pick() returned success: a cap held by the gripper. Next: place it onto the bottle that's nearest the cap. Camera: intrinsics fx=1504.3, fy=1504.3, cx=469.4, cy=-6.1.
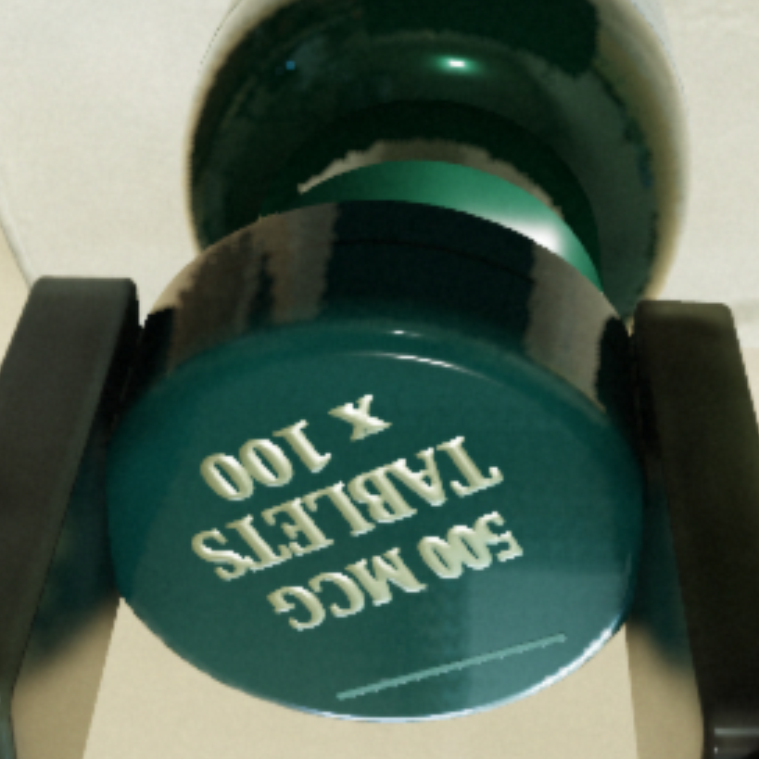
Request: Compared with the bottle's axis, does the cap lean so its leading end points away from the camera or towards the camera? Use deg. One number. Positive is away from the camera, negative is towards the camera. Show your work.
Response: If it were straight, the cap would be seen about 37° from end-on
It's seen about 44° from end-on
Its back end leans 44 - 37 = 7° away from the camera, so its leading end points towards the camera
Final answer: -7

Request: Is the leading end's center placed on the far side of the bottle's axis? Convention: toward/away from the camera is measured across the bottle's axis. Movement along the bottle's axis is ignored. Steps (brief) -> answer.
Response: Leading end at x=388, y=404, bottle at x=419, y=326
Gap along the axis ≈ 7.3 mm
Pushed straight on, it lands at x=395, y=349
Its miss has a component of 26.1 px away from the camera
Scale that way ≈ 10.39 px/mm
Offset = 26.1 / 10.39 = 2.5 mm
Final answer: Yes

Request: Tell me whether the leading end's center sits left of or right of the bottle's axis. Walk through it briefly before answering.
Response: Leading end at x=388, y=404, bottle at x=419, y=326
Gap along the axis ≈ 7.3 mm
Pushed straight on, it lands at x=395, y=349
Its miss has a component of 20.9 px left
Scale that way ≈ 12.23 px/mm
Offset = 20.9 / 12.23 = 1.7 mm
Final answer: Left

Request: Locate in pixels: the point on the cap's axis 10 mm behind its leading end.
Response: x=377, y=503

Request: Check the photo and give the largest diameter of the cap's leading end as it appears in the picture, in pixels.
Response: 514 px

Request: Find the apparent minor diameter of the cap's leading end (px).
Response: 383 px

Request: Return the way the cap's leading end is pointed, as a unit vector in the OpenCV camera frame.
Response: [0.03, -0.48, 0.88]

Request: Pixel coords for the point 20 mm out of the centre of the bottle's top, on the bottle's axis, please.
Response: x=402, y=489

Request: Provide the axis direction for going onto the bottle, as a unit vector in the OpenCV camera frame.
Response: [0.03, -0.36, 0.93]

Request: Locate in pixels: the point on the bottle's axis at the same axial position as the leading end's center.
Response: x=414, y=379
